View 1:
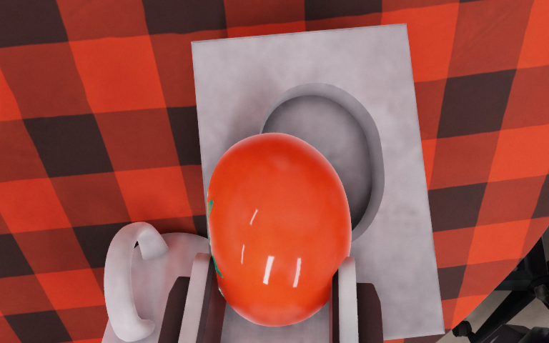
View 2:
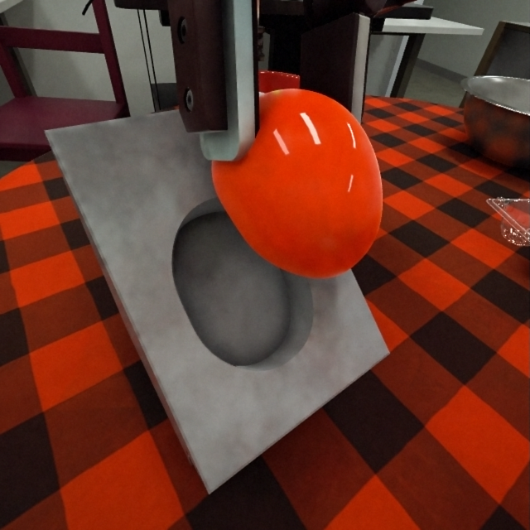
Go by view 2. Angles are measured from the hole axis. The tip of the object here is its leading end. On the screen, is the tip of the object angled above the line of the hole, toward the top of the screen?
No

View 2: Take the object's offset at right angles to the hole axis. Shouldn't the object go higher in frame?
No

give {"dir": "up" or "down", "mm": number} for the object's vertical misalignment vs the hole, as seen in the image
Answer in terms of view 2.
{"dir": "up", "mm": 25.8}

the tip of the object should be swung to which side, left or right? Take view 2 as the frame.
left

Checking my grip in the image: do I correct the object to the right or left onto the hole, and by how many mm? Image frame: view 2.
Left, 7.6 mm

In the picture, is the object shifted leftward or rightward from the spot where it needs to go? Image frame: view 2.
It's shifted rightward.
